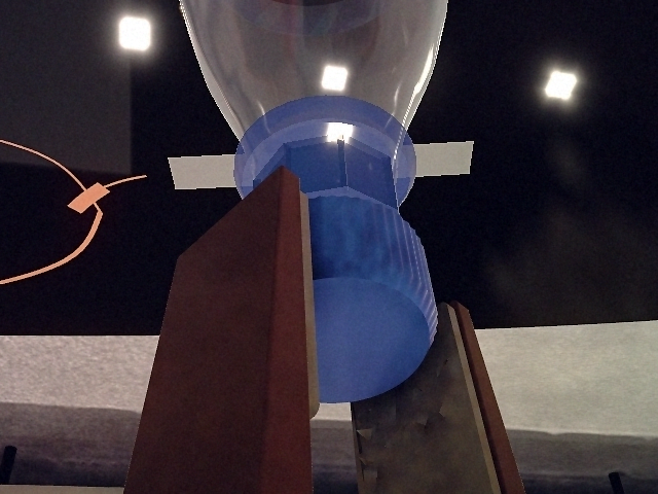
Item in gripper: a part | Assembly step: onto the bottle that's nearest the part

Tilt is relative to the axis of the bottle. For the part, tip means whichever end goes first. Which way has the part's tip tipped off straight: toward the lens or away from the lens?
Away from the lens, by 8°.
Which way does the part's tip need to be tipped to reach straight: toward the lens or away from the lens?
Toward the lens, by 8°.
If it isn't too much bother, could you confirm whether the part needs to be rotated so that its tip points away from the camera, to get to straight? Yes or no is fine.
No
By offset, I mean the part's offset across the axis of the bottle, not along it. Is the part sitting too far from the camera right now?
Yes
